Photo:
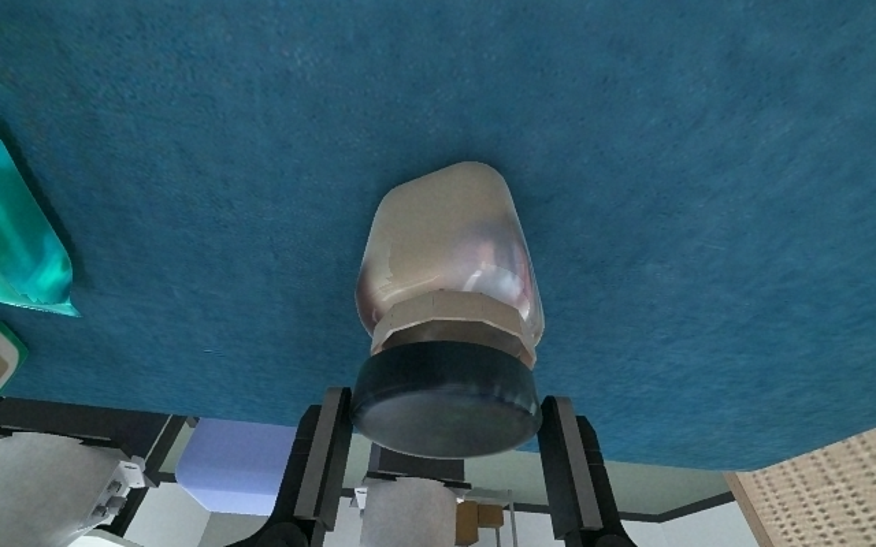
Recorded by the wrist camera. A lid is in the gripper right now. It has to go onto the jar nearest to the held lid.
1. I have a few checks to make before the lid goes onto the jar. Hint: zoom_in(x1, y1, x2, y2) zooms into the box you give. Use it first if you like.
zoom_in(290, 240, 590, 540)
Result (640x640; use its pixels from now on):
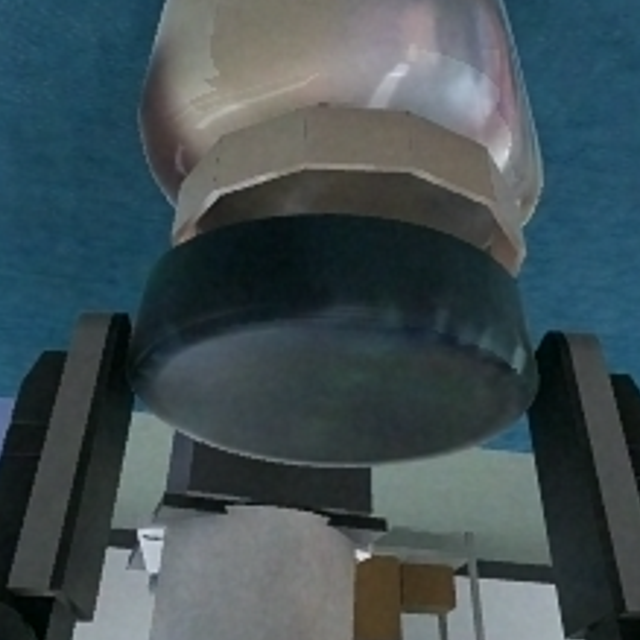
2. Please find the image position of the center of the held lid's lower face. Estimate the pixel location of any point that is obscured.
(331, 321)
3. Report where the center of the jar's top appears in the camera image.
(346, 270)
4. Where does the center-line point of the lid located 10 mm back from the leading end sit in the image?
(330, 379)
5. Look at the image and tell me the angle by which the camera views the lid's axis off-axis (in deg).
64
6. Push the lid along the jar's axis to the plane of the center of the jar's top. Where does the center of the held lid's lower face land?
(331, 285)
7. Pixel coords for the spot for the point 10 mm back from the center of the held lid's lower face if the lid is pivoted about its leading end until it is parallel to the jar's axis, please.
(330, 379)
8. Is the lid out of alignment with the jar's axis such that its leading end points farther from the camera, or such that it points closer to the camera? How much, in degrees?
1 deg closer
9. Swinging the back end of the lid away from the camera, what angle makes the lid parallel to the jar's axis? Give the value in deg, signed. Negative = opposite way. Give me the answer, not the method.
-1
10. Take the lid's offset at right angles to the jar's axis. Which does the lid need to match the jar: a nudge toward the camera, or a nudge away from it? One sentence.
It needs a nudge toward the camera.
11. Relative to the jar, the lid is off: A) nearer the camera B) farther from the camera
B
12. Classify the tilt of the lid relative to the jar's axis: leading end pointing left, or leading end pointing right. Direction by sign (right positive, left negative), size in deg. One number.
0
